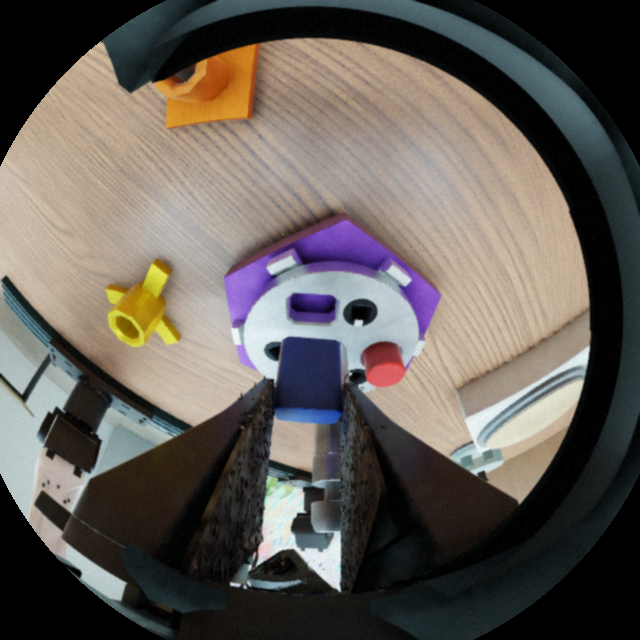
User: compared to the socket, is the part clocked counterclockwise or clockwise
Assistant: clockwise
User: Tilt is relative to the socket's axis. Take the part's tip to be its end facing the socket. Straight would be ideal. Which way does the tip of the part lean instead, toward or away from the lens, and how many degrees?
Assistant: Toward the lens, 10°
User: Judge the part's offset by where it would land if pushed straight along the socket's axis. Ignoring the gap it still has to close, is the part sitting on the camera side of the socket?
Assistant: Yes
